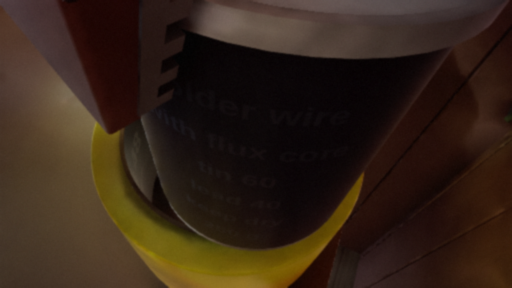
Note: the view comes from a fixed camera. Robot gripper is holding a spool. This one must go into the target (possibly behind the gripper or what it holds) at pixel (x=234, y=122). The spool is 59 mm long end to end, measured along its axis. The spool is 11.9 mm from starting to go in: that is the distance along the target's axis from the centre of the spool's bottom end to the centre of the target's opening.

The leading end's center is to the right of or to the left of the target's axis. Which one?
right
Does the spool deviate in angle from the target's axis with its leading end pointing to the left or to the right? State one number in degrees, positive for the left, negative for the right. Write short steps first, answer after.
Leading end at (253, 159)
30 mm back along its center line: (267, 77)
If it were straight, that would be at (264, 78)
The difference has a component of 2.4 px to the right
At about 4.88 px/mm, that's 2.4 / 4.88 = 0.5 mm
Its tail end leans asin(0.5 / 30) = 1° that way, so its leading end points to the left
Answer: 1
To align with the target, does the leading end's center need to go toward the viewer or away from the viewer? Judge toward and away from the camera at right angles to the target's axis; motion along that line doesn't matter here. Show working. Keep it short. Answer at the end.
Leading end at (253, 159), target at (234, 122)
Gap along the axis ≈ 11.9 mm
Pushed straight in, it lands at (250, 180)
Its miss has a component of 56.2 px toward the viewer
Scale that way ≈ 2.4 px/mm
Offset = 56.2 / 2.4 = 23.4 mm
Answer: away
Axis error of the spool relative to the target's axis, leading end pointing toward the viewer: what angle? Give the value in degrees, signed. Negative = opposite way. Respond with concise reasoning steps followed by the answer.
If it were straight, the spool would be seen about 34° from end-on
It's seen about 35° from end-on
Its tail end leans 35 - 34 = 1° away from the viewer, so its leading end points toward the viewer
Answer: 1
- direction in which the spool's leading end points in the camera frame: [-0.10, 0.60, 0.79]
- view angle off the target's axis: 41°
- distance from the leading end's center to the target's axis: 24.5 mm
